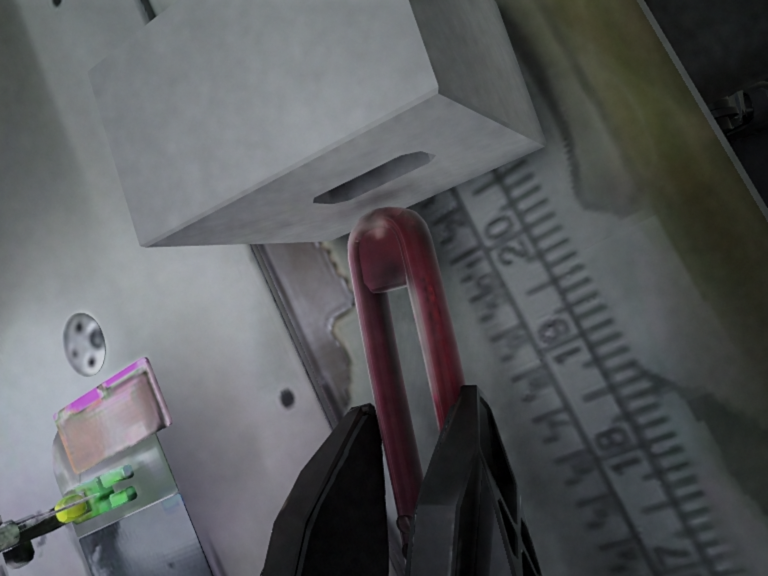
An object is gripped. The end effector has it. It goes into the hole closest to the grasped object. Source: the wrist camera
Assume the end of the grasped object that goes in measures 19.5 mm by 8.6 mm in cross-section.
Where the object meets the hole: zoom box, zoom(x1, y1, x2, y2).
zoom(220, 110, 680, 570)
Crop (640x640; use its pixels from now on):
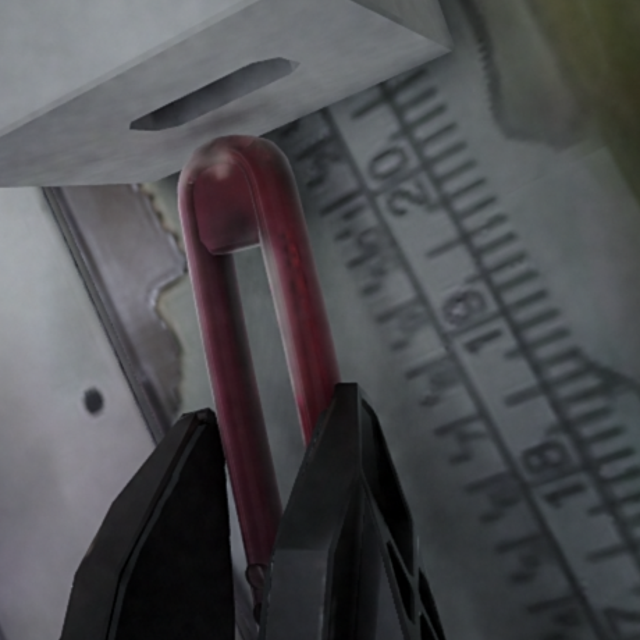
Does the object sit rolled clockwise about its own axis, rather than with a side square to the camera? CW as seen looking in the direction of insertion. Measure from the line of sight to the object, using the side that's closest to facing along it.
no
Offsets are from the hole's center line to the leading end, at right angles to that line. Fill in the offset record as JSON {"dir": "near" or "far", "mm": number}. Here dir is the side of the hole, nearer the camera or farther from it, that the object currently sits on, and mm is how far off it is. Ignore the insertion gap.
{"dir": "far", "mm": 16.3}
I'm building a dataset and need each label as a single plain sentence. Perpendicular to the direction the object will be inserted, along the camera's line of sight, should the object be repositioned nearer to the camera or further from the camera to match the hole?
It should be repositioned nearer to the camera.
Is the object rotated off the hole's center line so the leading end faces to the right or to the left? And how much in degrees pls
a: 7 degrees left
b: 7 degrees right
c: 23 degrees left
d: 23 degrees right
b
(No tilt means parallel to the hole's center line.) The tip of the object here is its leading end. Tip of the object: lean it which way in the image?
Left
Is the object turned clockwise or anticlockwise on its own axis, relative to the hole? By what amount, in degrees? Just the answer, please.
anticlockwise, 8 degrees
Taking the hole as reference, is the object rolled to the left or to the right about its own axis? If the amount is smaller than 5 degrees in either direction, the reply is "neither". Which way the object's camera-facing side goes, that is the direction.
left
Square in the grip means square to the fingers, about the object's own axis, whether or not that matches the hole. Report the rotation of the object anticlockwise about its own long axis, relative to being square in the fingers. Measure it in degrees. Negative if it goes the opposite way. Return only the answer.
6
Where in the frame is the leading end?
[224, 138]
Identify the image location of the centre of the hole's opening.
[212, 96]
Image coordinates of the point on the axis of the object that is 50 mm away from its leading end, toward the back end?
[290, 473]
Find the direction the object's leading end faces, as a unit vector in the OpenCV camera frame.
[-0.19, -0.98, 0.07]
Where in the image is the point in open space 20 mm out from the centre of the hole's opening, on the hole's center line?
[261, 242]
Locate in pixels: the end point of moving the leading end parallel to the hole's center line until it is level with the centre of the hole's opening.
[219, 123]
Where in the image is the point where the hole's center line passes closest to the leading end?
[218, 114]
